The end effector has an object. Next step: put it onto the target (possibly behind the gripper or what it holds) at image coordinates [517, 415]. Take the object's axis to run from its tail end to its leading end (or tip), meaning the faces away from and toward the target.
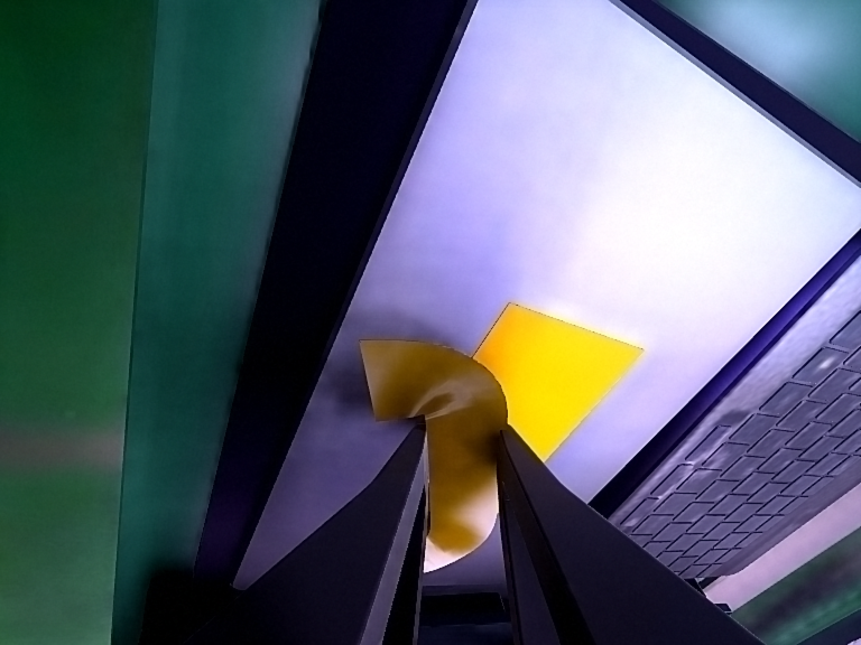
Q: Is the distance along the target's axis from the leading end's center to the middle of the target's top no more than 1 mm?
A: No
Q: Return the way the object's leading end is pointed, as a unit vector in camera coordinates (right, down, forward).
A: [-0.12, -0.63, 0.77]
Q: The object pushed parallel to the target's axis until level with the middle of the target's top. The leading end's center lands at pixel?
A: (437,441)
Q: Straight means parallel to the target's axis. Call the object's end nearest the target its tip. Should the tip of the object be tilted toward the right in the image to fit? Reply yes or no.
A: no
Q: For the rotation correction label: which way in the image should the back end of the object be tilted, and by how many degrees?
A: Right, 6°
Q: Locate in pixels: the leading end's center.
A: (447,476)
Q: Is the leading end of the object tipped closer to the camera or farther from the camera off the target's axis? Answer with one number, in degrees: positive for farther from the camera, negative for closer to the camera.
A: -1
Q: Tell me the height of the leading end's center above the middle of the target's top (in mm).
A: 11.9 mm
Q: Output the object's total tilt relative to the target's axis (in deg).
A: 7 degrees
